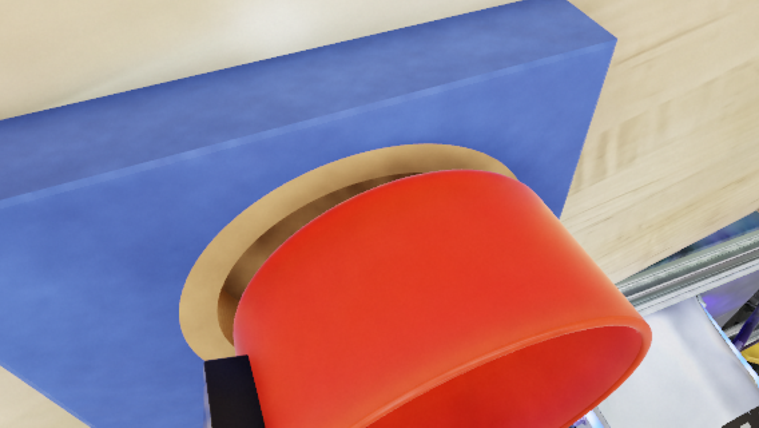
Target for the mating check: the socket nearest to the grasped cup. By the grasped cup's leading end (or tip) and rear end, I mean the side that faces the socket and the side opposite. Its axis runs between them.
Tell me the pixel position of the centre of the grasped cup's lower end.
(399, 283)

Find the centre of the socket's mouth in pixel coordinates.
(371, 282)

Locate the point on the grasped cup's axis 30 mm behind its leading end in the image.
(459, 415)

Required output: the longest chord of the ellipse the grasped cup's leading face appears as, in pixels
326 px

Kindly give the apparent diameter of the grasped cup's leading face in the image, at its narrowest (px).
167 px

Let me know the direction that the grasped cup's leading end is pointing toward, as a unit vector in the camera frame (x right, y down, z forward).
[-0.38, -0.68, 0.63]

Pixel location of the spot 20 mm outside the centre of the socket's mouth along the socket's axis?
(401, 353)

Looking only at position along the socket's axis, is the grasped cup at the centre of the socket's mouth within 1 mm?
No

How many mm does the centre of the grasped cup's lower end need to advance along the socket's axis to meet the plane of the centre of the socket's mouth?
10.4 mm

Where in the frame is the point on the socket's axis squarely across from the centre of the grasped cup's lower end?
(386, 317)

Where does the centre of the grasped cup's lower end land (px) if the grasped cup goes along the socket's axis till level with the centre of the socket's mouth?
(382, 248)

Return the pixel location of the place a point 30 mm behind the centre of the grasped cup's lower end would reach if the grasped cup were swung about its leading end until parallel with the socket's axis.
(459, 414)

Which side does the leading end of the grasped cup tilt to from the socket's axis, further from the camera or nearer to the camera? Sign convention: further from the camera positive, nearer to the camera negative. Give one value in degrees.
-1

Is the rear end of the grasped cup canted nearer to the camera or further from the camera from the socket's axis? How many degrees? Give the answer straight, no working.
Further, 1°

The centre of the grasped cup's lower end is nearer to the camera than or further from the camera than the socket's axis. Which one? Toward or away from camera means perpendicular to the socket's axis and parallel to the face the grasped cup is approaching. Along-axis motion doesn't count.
Nearer

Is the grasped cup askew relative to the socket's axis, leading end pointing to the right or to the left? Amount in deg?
0°
